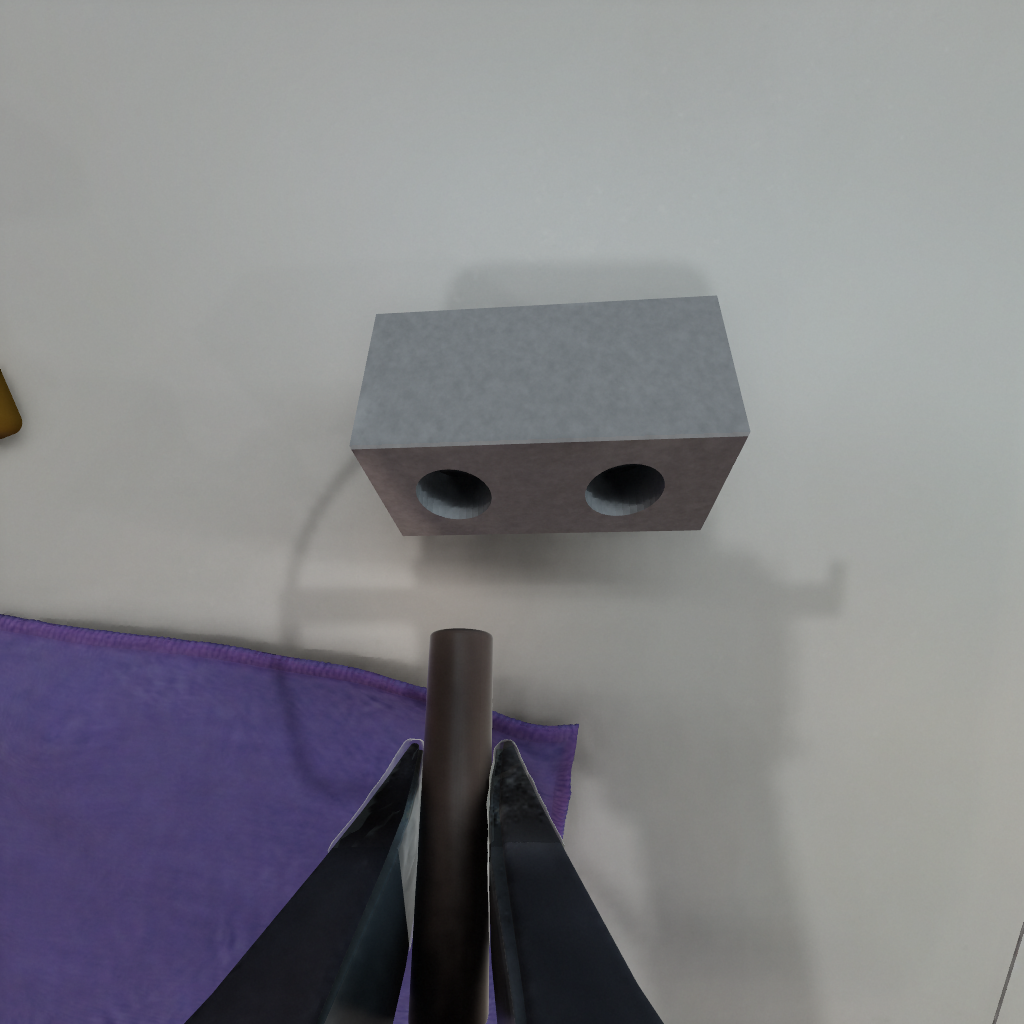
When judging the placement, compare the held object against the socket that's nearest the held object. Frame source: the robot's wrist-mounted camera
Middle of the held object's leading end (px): (461, 634)
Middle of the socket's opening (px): (454, 496)
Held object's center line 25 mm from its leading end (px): (457, 780)
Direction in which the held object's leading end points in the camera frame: [0.00, -0.93, 0.37]
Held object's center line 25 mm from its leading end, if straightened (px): (452, 780)
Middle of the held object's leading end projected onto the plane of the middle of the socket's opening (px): (469, 515)
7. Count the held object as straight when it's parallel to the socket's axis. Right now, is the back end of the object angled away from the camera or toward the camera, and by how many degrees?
Away from the camera, 7 degrees
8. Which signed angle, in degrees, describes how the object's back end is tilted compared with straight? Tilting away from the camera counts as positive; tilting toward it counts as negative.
+7°
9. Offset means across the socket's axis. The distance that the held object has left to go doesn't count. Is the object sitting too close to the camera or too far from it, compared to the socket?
Too far
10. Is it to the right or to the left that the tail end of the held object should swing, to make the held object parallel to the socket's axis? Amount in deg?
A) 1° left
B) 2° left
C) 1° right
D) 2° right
B
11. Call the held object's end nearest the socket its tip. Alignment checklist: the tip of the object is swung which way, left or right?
left
